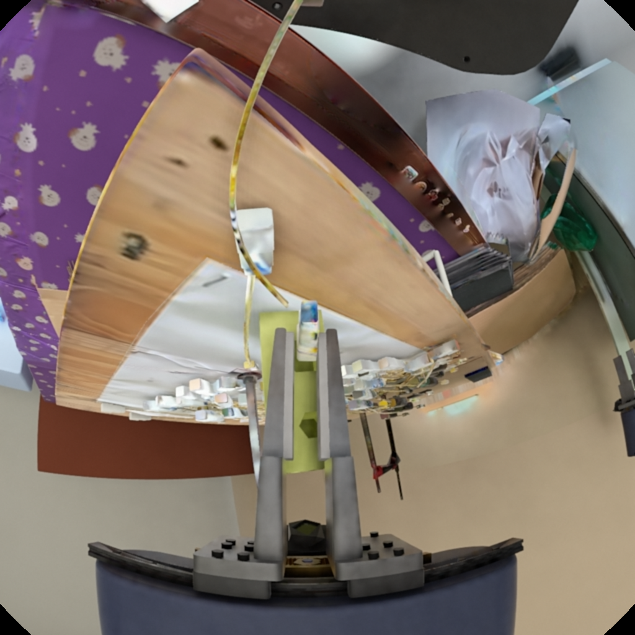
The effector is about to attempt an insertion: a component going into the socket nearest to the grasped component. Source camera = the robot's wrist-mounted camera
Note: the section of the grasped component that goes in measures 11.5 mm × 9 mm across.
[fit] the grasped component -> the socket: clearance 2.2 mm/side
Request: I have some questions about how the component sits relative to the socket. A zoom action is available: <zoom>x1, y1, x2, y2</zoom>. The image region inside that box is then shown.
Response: <zoom>270, 300, 370, 400</zoom>
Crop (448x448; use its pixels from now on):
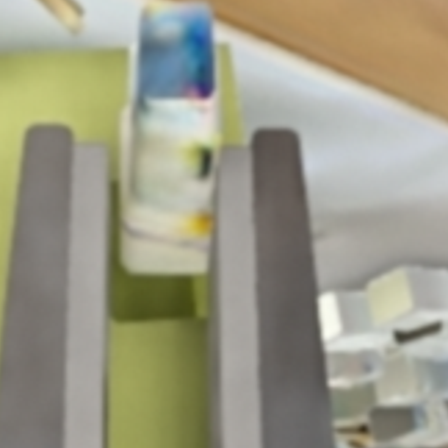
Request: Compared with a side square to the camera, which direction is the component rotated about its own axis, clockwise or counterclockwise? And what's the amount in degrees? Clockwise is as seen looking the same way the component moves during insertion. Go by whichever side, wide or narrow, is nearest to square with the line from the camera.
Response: 5° counterclockwise
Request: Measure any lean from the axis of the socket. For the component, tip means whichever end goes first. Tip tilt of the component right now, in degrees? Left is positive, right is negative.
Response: -5°
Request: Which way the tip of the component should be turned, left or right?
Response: It should be turned to the left.
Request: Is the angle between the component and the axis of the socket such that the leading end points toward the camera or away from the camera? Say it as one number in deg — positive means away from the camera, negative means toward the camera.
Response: -4
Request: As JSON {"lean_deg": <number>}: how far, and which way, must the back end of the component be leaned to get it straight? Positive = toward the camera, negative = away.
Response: {"lean_deg": 4}
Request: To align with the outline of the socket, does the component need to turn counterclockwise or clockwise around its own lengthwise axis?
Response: counterclockwise
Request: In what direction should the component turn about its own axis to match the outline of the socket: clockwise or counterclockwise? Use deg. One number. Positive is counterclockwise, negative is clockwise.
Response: 6
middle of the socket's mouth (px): (160, 247)
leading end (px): (165, 223)
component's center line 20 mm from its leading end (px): (172, 118)
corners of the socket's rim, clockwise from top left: (89, 181), (213, 174), (232, 314), (103, 324)
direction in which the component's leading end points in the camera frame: [-0.06, 0.55, 0.83]
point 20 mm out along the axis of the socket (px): (181, 169)
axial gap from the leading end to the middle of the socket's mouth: 6.8 mm
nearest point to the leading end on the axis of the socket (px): (166, 223)
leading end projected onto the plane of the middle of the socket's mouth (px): (158, 247)
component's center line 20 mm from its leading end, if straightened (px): (188, 137)
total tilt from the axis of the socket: 7°
